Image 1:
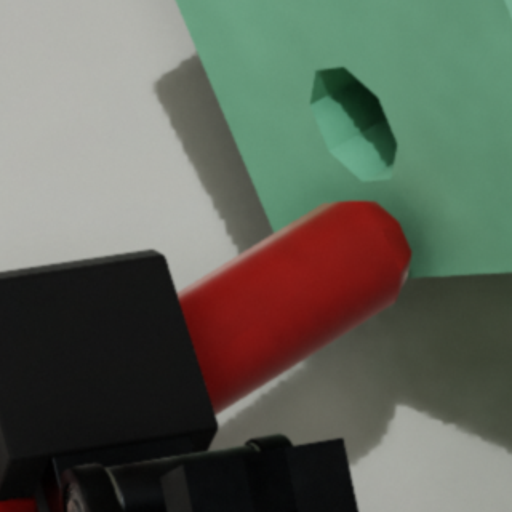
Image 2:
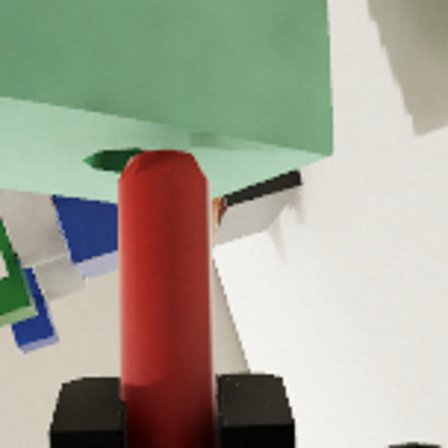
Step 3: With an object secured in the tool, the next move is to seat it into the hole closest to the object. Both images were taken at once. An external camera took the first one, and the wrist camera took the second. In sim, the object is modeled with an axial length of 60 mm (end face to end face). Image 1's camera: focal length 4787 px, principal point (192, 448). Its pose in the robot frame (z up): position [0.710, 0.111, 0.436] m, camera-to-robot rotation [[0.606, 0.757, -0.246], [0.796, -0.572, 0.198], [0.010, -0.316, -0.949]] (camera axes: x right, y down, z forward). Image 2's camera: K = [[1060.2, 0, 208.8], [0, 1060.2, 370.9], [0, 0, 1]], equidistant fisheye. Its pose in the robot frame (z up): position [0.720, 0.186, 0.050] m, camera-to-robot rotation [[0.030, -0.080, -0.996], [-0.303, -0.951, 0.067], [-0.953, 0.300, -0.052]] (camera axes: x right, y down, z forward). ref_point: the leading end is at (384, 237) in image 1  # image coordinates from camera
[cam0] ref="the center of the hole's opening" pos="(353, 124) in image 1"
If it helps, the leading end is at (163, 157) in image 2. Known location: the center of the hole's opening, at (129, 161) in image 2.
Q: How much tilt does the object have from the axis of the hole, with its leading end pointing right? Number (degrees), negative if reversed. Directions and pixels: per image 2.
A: -1

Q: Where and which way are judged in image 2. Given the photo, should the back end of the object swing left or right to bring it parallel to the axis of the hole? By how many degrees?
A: Left, 1 degree

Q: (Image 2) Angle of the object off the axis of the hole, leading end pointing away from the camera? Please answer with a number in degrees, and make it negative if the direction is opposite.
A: 1

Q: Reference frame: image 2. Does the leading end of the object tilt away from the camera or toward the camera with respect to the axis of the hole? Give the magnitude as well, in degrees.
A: Away, 1 degree

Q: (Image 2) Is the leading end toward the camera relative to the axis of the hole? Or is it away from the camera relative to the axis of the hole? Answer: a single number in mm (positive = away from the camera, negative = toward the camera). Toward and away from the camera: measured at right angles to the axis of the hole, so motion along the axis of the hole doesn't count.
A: -9.2

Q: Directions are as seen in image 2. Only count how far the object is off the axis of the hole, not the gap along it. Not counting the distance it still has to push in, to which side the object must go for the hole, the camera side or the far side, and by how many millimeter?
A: To the far side, 9.2 mm.

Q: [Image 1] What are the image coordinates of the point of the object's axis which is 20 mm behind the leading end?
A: (214, 342)

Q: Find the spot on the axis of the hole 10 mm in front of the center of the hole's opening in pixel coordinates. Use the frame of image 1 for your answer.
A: (268, 173)

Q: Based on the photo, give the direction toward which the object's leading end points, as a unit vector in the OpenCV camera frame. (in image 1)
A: [0.75, -0.47, 0.46]

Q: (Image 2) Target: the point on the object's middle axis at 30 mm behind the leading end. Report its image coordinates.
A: (169, 418)

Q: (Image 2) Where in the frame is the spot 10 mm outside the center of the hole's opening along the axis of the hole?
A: (129, 240)

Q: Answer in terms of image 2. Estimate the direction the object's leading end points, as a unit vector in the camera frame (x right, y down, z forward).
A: [-0.03, -1.00, 0.10]

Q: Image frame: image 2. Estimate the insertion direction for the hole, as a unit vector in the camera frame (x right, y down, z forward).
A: [-0.01, -1.00, 0.08]

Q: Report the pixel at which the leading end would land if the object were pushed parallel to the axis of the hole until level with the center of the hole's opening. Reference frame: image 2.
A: (163, 139)

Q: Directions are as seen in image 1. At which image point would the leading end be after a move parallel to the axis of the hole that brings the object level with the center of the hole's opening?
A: (402, 226)
